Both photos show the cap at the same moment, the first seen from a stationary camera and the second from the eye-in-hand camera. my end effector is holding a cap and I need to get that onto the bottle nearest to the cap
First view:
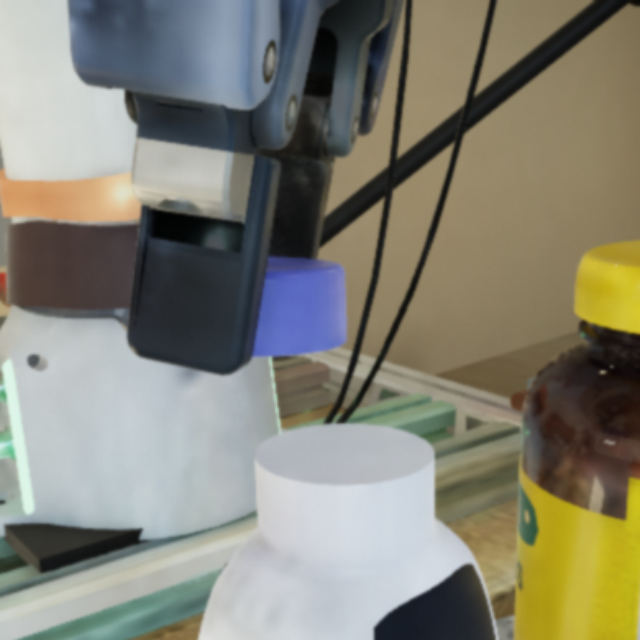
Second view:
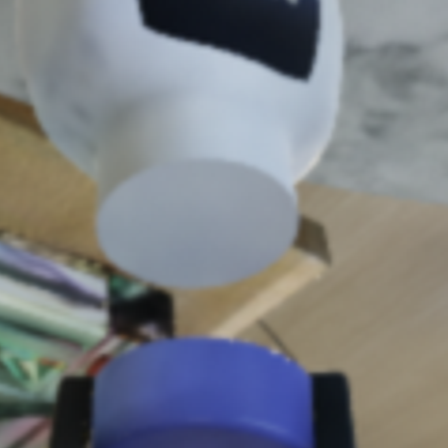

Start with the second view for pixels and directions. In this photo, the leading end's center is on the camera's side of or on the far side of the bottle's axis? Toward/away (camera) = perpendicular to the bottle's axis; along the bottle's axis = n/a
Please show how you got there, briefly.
The second view: leading end at (204, 396), bottle at (198, 230)
The first view: leading end at (245, 340), bottle at (343, 450)
Let g be the gap along the axis, d the offset away from the second view's camera, and s the offset to the right in the second view
s ≈ -1.3 mm
In the second view it looks 29.2 mm out along the axis: 0.79 g + 0.62 d = 29.2
In the first view it looks -18.8 mm across the axis (right is positive): -0.98 d - 0.2 s = -18.8
Solving: g = 21.7 mm, d = 19.4 mm
Answer: Far side
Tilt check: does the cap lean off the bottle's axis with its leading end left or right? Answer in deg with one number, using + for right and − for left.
5
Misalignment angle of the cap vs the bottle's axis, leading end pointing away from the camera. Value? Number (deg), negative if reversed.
2
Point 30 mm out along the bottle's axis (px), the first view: (339, 301)
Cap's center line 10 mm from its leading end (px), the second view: (203, 447)
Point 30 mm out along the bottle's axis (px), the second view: (211, 385)
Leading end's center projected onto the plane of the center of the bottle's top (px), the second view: (196, 293)
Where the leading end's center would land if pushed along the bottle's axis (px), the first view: (251, 444)
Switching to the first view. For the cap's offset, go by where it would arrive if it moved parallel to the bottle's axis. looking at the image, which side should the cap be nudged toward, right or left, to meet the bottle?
right
